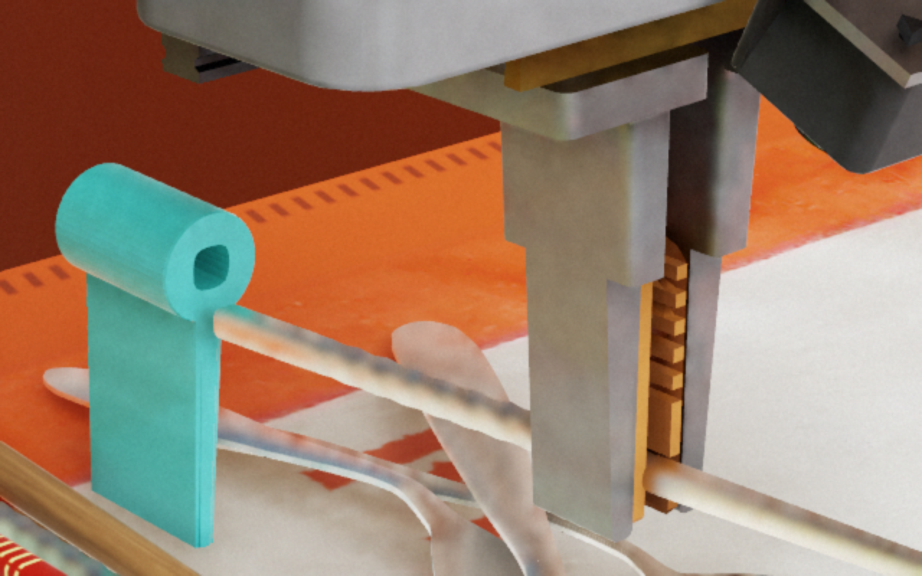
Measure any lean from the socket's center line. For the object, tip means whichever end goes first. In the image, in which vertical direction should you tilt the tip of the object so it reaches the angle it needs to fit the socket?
Up
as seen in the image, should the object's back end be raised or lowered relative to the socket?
it should be lowered.
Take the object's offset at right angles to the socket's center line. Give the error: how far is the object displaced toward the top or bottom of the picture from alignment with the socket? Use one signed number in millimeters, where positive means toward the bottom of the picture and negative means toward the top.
+7 mm
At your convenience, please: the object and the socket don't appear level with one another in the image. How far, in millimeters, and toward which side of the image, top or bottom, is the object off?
Toward the bottom, 7 mm
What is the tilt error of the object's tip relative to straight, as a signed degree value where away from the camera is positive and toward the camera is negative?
+3°
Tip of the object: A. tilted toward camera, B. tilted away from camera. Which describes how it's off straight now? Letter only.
B
